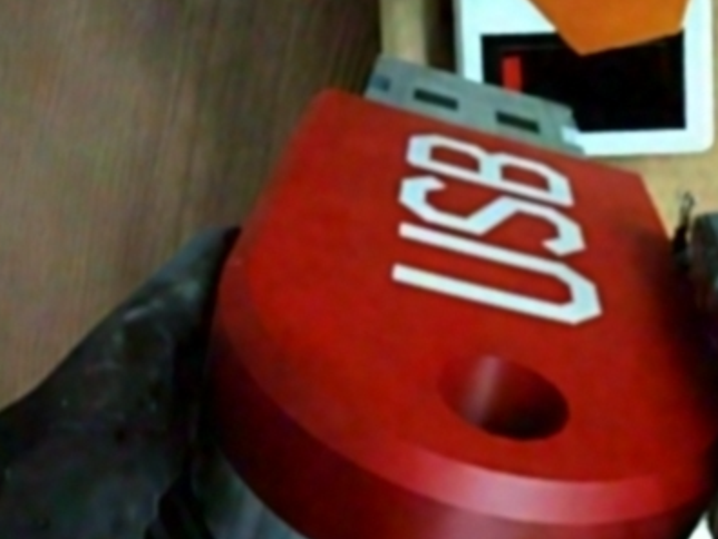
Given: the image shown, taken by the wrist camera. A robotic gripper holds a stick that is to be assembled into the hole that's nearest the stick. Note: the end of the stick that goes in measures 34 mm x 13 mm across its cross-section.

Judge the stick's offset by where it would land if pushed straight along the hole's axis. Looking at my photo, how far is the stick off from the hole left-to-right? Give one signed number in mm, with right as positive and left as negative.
-19.4 mm
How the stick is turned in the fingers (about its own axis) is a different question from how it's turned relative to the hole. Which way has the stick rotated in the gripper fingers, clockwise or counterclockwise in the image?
Clockwise
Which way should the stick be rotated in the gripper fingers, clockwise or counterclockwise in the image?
Counterclockwise
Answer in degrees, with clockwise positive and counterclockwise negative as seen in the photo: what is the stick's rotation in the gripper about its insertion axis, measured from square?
+18°
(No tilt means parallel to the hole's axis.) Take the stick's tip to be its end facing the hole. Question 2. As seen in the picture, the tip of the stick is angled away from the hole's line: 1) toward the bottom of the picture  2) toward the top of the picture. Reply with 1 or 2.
2
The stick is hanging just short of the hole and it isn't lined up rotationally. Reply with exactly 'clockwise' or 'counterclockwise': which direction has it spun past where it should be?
clockwise
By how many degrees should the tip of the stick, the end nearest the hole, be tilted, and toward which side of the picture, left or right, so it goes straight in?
8° to the right
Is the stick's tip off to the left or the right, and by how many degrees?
The left, 8°
